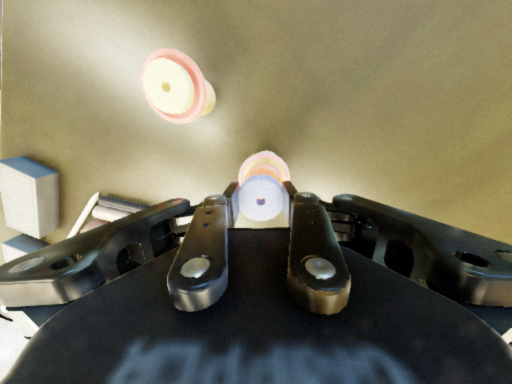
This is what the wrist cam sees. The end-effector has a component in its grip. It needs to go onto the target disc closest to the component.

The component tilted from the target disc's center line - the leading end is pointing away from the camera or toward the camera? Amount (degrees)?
1.2° away
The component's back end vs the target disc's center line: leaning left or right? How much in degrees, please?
3.4° right
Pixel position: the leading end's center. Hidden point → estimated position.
(260, 195)
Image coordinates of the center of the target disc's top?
(262, 187)
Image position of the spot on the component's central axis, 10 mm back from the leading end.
(260, 200)
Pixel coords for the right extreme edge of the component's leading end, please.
(283, 197)
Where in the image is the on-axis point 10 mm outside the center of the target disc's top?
(261, 192)
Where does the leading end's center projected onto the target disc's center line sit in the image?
(261, 195)
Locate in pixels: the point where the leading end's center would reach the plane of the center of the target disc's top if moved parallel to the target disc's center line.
(261, 187)
